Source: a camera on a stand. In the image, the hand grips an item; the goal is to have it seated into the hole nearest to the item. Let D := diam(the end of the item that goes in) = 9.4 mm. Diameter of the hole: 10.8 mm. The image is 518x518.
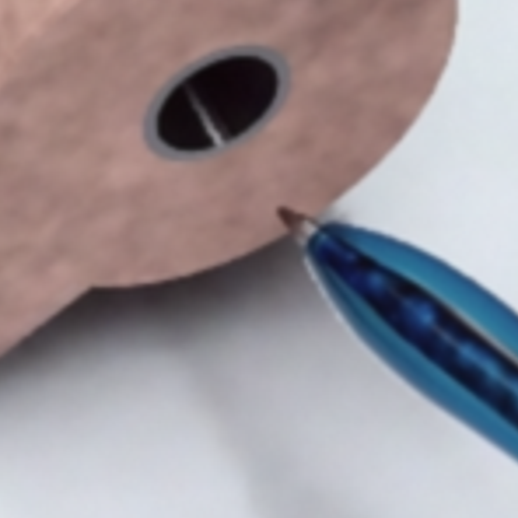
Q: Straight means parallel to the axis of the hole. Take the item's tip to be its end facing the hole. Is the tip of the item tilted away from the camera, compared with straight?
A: Yes

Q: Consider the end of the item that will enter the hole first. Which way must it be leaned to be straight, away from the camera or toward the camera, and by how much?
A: Toward the camera, 4°

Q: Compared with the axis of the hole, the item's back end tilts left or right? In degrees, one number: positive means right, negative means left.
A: 18

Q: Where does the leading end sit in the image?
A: [278, 209]

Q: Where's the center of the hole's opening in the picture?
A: [217, 103]

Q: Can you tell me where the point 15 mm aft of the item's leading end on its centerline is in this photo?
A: [403, 304]

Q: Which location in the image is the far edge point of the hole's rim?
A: [236, 137]

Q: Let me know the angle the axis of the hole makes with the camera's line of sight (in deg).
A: 55°

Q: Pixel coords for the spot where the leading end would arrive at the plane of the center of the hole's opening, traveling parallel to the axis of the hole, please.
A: [218, 106]

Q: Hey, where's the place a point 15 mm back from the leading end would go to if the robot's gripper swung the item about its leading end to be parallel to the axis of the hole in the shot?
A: [359, 348]

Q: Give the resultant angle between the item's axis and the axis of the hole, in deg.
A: 19°
